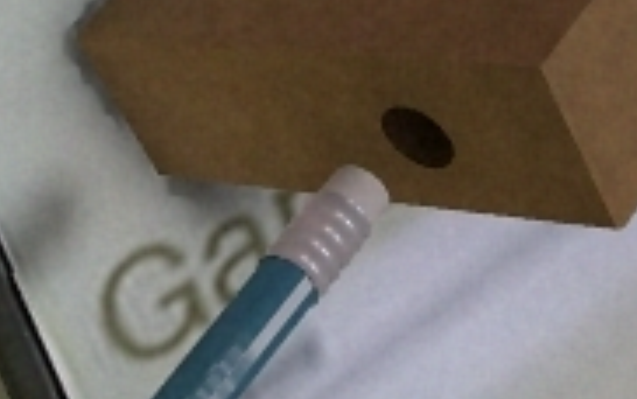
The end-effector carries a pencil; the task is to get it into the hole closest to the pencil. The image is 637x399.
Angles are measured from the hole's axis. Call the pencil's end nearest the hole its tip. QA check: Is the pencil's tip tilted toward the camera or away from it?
The tip is tilted 5° away from the camera.
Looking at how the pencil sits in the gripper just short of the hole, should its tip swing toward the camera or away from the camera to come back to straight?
Its tip should swing 5° toward the camera.
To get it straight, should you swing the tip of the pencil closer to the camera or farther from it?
closer
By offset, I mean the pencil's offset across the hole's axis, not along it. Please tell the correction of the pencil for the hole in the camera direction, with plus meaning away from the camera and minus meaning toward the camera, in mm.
+5 mm
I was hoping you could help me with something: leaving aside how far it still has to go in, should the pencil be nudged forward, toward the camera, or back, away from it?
back
